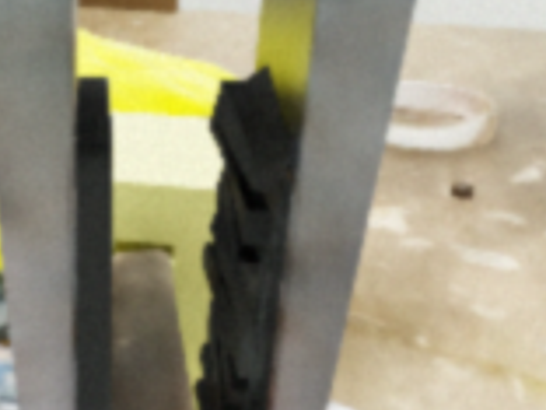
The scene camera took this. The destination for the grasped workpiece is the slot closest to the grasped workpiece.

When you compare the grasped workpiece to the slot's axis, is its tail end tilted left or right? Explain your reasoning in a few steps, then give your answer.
Leading end at [139, 256]
30 mm back along its center line: [148, 365]
If it were straight, that would be at [101, 354]
The difference has a component of 47.5 px right
At about 7.4 px/mm, that's 47.5 / 7.4 = 6.4 mm
Its tail end leans asin(6.4 / 30) = 12° that way, so its leading end points left
Final answer: Right
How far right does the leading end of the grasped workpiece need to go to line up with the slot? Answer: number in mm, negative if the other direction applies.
-0.2
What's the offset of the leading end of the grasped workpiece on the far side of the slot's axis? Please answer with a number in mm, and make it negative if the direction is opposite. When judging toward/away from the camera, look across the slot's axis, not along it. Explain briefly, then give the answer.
Leading end at [139, 256], slot at [140, 253]
Gap along the axis ≈ 4.4 mm
Pushed straight in, it lands at [144, 245]
Its miss has a component of 8.9 px closer to the camera
Scale that way ≈ 5.13 px/mm
Offset = 8.9 / 5.13 = 1.7 mm
Final answer: -1.7
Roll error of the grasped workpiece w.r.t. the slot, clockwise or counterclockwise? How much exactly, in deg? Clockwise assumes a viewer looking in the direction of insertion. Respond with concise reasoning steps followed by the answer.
Across its leading end, its midline runs from [112, 258] to [166, 254]
Matched to the slot, that would run from [112, 256] to [167, 256]
So it's rolled about 5° counterclockwise
Final answer: 5° counterclockwise
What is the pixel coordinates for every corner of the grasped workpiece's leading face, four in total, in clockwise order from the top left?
[112, 252], [166, 248], [167, 260], [113, 264]
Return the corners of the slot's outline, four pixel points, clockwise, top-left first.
[107, 238], [173, 245], [172, 267], [107, 260]
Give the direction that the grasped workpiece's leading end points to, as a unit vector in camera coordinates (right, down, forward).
[0.01, -0.43, 0.90]
